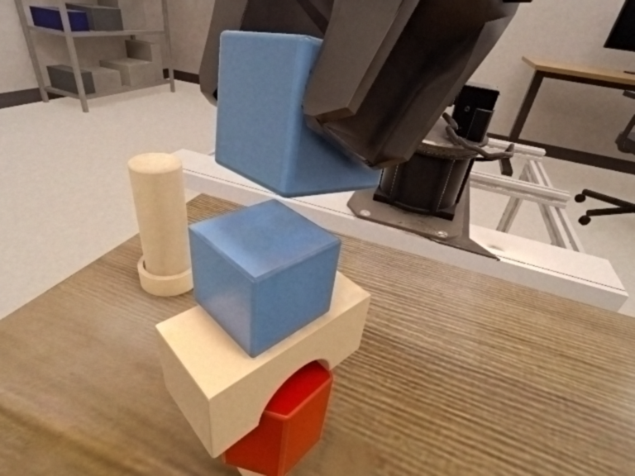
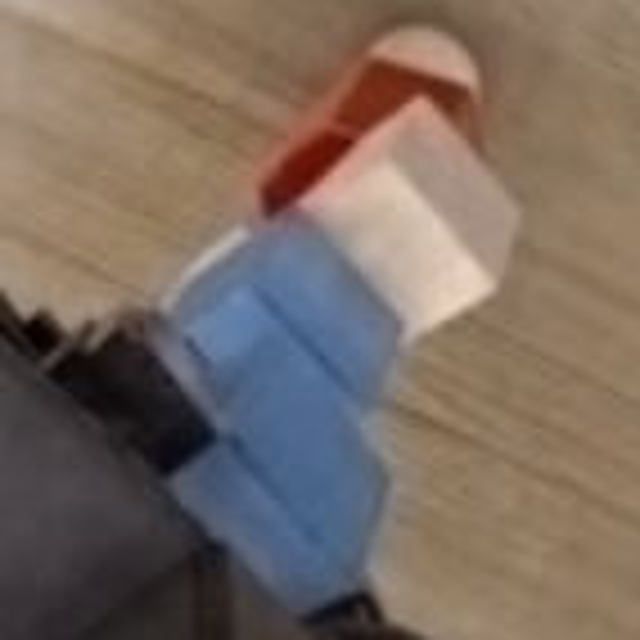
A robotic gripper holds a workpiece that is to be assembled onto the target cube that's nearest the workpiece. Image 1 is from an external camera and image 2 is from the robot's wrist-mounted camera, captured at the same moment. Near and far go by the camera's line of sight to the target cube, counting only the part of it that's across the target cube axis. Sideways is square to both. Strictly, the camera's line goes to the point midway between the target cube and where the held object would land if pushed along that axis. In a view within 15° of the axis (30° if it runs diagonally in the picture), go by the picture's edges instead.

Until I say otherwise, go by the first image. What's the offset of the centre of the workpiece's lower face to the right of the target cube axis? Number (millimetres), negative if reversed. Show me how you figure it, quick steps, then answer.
Leading end at (297, 176), target cube at (265, 232)
Gap along the axis ≈ 16.1 mm
Pushed straight on, it lands at (292, 231)
Its miss has a component of 26.4 px to the right
Scale that way ≈ 3.73 px/mm
Offset = 26.4 / 3.73 = 7.1 mm
Final answer: +7.1

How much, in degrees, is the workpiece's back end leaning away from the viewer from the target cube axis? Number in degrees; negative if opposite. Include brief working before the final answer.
Leading end at (297, 176)
20 mm back along its center line: (309, 90)
If it were straight, that would be at (304, 92)
The difference has a component of 3.1 px away from the viewer
At about 0.96 px/mm, that's 3.1 / 0.96 = 3.2 mm
Its back end leans asin(3.2 / 20) = 9° that way, so its leading end points toward the viewer
Final answer: +9

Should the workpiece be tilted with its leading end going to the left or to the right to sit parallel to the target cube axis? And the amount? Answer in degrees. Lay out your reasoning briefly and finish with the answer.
Leading end at (297, 176)
20 mm back along its center line: (309, 90)
If it were straight, that would be at (304, 92)
The difference has a component of 4.9 px to the right
At about 4.49 px/mm, that's 4.9 / 4.49 = 1.1 mm
Its back end leans asin(1.1 / 20) = 3° that way, so its leading end points to the left
Final answer: right, 3°

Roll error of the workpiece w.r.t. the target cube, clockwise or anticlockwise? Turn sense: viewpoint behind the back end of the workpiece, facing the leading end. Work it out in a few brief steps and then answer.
Across its leading end, its midline runs from (244, 180) to (339, 173)
Matched to the target cube, that would run from (246, 181) to (337, 172)
So it's rolled about 3° clockwise
Final answer: clockwise

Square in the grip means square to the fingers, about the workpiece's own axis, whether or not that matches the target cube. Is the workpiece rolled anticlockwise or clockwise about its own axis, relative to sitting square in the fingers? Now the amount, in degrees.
0°

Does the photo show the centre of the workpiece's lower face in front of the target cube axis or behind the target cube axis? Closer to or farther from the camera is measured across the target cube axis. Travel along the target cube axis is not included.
behind

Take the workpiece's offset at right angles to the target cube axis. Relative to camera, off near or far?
Far

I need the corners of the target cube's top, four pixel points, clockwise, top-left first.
(185, 224), (274, 196), (344, 239), (253, 283)

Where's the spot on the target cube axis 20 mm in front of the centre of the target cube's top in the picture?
(268, 161)

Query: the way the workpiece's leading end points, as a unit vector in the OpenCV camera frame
[-0.16, 0.91, 0.39]

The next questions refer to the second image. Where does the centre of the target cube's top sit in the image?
(245, 389)

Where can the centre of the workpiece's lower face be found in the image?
(257, 450)

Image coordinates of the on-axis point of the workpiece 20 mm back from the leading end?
(218, 522)

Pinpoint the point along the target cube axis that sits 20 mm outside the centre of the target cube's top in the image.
(203, 466)

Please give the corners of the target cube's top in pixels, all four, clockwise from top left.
(122, 365), (247, 274), (376, 414), (244, 490)

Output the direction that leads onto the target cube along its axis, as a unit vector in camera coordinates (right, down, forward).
[0.31, -0.56, 0.77]

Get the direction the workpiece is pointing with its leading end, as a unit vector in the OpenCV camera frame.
[0.26, -0.43, 0.86]

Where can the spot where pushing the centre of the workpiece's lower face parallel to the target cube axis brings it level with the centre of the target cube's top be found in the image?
(288, 388)

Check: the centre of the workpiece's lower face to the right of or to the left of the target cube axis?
right
